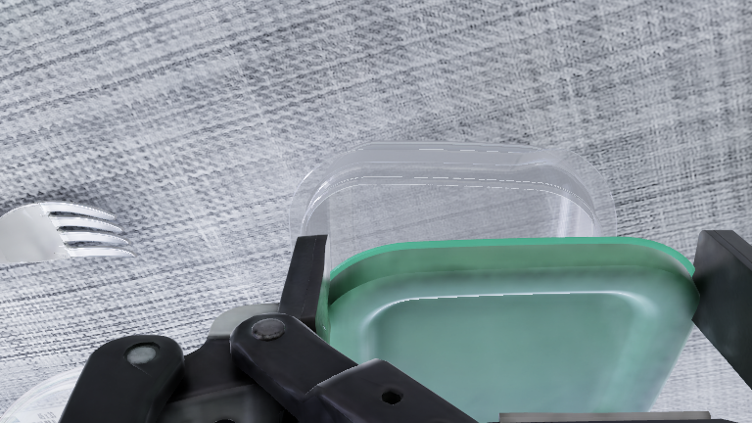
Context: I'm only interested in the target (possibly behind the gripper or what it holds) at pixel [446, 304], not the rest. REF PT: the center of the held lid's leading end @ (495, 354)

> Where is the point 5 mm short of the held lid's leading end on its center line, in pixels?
(498, 371)

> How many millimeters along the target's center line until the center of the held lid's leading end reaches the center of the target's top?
20.3 mm

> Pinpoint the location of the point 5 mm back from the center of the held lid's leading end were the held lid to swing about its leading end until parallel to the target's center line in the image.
(496, 369)

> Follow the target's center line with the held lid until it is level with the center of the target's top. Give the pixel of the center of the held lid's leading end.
(493, 302)

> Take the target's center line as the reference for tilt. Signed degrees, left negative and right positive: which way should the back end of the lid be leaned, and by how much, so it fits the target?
-6°

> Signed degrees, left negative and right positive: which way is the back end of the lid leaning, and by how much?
+6°

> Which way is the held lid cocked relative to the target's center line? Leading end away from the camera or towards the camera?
towards

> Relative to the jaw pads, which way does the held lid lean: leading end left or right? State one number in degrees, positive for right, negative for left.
0
